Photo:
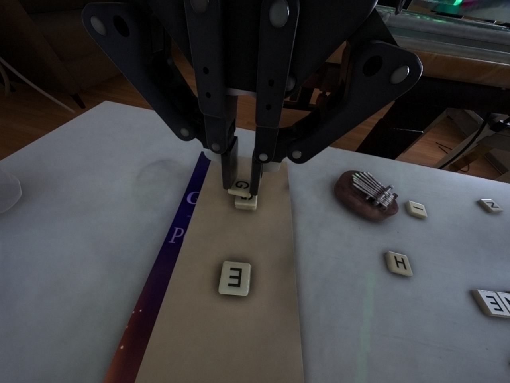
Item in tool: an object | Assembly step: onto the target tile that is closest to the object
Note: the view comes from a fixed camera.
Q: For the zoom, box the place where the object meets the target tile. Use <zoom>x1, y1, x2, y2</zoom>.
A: <zoom>190, 150, 290, 250</zoom>
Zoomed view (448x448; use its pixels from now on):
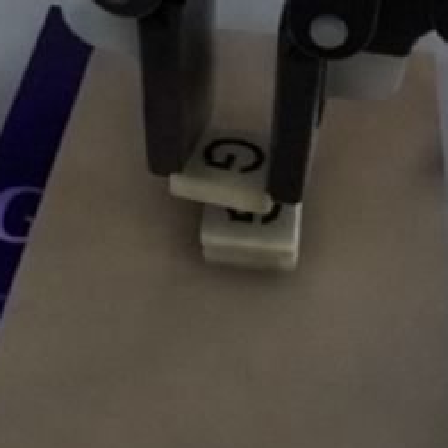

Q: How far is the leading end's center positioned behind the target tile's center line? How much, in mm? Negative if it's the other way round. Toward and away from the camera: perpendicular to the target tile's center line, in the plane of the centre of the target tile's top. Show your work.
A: Leading end at (230, 175), target tile at (253, 200)
Gap along the axis ≈ 9.8 mm
Pushed straight on, it lands at (228, 204)
Its miss has a component of 5.4 px toward the viewer
Scale that way ≈ 3.98 px/mm
Offset = 5.4 / 3.98 = 1.4 mm
Final answer: -1.4

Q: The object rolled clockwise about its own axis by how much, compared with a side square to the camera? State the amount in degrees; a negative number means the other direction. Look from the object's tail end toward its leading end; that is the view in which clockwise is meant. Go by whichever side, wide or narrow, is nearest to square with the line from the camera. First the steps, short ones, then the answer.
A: Across its leading end, its midline runs from (182, 164) to (278, 185)
Square to the camera, that would run from (180, 170) to (279, 179)
So it's rolled about 11° clockwise
Final answer: +11

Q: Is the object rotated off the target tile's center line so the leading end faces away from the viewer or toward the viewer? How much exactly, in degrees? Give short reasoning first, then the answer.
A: If it were straight, the object would be seen about 37° from end-on
It's seen about 52° from end-on
Its tail end leans 52 - 37 = 15° away from the viewer, so its leading end points toward the viewer
Final answer: 15 degrees toward

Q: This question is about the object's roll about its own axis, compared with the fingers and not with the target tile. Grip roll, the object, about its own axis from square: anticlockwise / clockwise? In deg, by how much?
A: 1 degree clockwise

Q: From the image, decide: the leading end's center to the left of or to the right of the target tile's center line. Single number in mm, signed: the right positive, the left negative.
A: -4.9

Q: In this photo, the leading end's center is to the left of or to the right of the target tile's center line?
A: Left

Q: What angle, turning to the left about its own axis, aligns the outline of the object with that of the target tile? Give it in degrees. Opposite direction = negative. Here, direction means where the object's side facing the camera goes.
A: -8
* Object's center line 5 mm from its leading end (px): (232, 154)
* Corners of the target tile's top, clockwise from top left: (213, 158), (303, 169), (296, 245), (199, 234)
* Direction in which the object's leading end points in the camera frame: [-0.13, 0.78, 0.62]
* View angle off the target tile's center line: 35 degrees
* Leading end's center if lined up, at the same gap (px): (256, 171)
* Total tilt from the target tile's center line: 15 degrees
